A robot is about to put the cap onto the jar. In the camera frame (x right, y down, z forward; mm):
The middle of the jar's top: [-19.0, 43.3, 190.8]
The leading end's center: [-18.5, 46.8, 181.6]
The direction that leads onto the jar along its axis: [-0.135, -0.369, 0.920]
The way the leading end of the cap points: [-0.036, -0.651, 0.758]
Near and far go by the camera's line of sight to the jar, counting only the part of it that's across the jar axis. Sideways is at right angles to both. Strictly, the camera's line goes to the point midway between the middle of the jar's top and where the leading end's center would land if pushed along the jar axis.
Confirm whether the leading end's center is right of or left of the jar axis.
Left
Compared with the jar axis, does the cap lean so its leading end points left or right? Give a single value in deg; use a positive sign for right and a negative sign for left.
6
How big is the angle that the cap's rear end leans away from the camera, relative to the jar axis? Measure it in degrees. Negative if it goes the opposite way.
19
